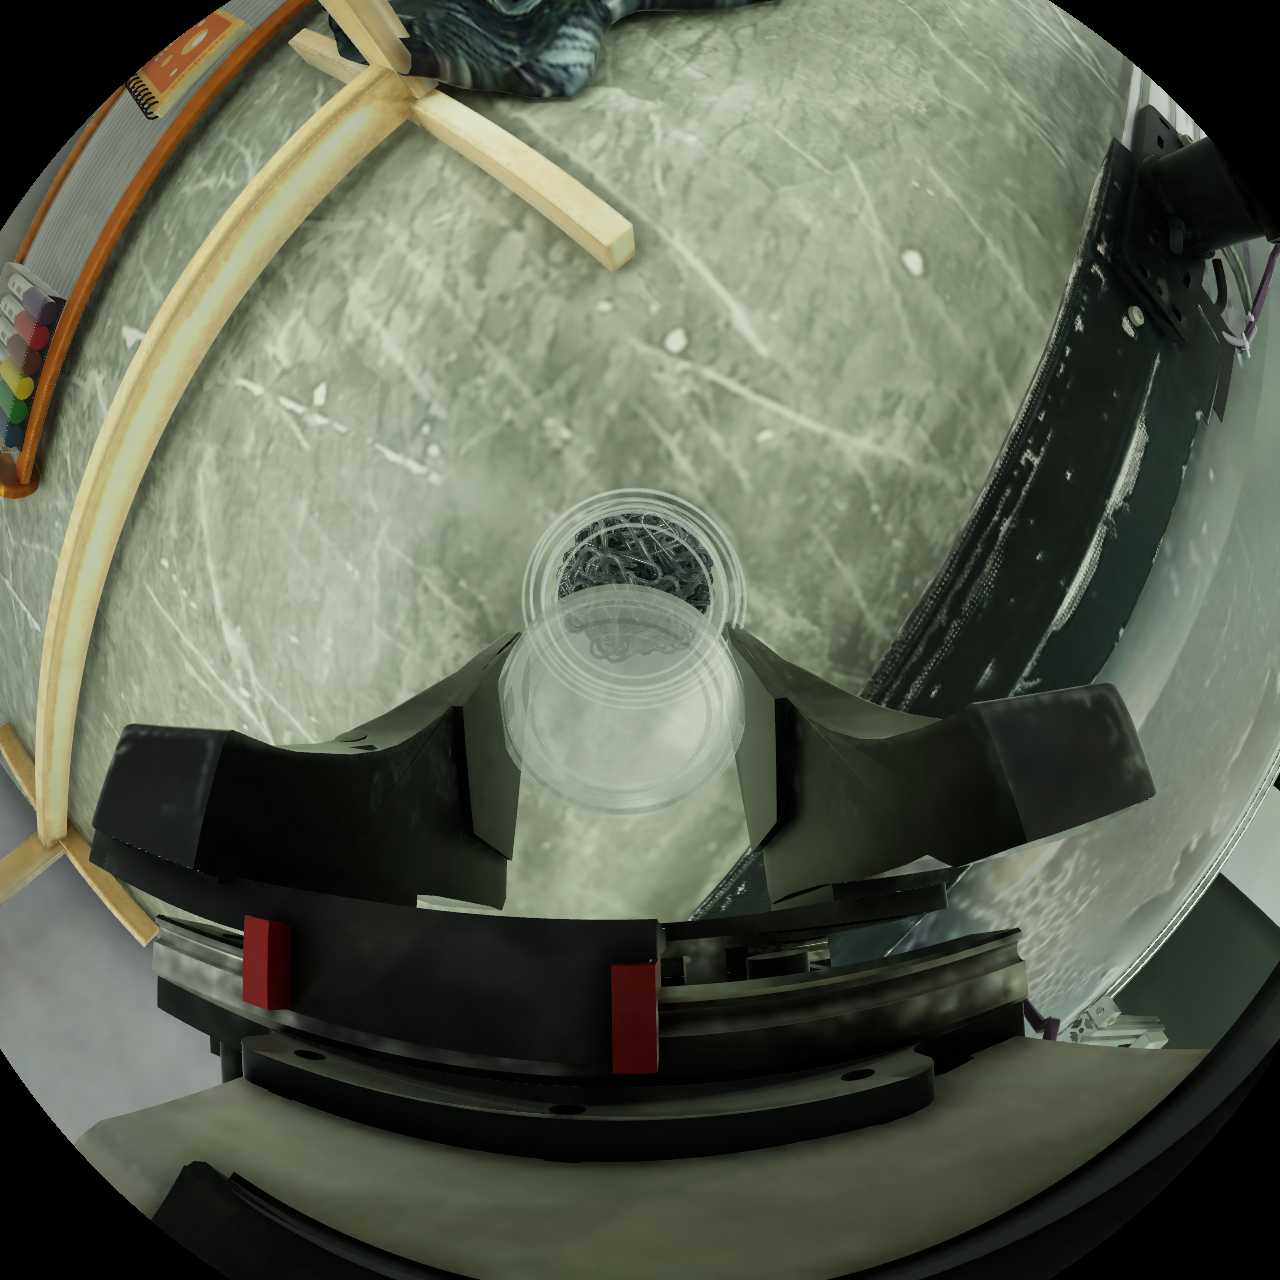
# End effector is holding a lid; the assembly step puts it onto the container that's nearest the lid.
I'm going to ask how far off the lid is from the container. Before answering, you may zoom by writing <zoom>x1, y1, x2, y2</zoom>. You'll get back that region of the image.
<zoom>350, 430, 860, 940</zoom>
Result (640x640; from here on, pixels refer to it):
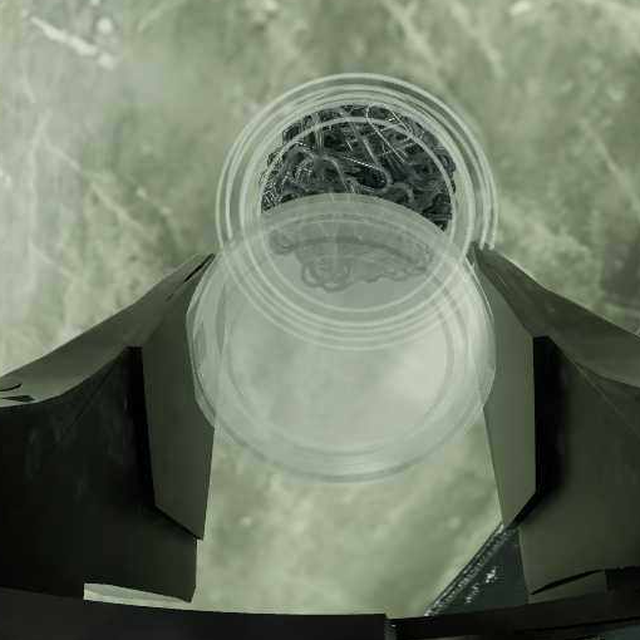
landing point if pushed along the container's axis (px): [343, 317]
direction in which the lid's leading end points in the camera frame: [0.00, -0.33, 0.94]
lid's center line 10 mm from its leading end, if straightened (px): [338, 356]
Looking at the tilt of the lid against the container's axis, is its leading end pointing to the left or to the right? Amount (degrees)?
left, 1°
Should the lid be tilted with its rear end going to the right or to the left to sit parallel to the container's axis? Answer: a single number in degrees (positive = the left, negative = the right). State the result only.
1
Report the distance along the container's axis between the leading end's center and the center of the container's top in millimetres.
Hard to tell from nearly end-on: probably 1 to 16 mm. A look from the side would settle it.
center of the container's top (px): [355, 218]
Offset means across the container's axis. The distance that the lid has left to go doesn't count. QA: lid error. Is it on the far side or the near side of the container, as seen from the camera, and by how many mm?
Far side, 21.8 mm
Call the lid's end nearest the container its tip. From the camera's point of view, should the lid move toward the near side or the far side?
Toward the near side.
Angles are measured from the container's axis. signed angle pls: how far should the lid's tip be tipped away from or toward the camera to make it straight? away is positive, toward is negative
+3°
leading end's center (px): [341, 336]
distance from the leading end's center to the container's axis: 21.8 mm
